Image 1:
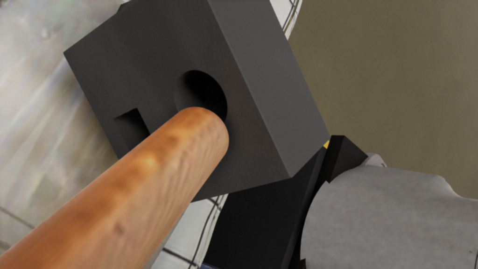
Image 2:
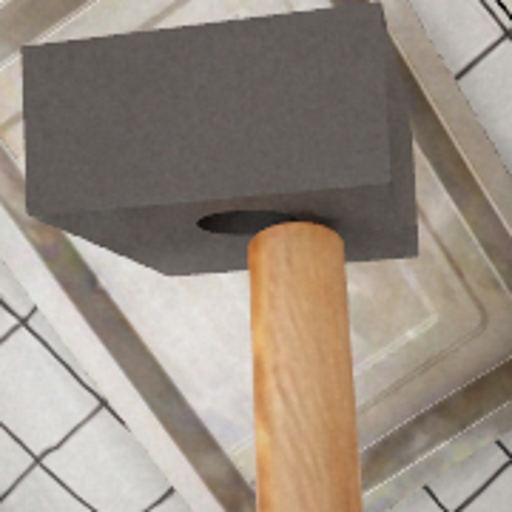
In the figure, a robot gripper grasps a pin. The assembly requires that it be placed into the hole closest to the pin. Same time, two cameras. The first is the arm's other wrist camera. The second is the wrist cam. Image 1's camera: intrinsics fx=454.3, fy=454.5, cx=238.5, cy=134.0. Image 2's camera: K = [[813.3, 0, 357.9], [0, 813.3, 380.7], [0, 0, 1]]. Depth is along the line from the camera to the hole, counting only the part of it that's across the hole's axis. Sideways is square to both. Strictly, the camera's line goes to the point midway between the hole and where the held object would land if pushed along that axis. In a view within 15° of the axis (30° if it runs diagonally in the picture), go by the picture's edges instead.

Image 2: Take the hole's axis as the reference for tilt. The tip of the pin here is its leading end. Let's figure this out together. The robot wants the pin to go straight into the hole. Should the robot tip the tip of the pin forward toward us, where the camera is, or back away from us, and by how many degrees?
Forward toward us, 18.0 degrees.

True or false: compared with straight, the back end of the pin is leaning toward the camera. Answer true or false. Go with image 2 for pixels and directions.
true

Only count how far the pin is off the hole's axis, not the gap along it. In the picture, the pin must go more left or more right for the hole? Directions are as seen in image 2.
More left

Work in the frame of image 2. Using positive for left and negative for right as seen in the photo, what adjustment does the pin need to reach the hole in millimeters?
+12.8 mm
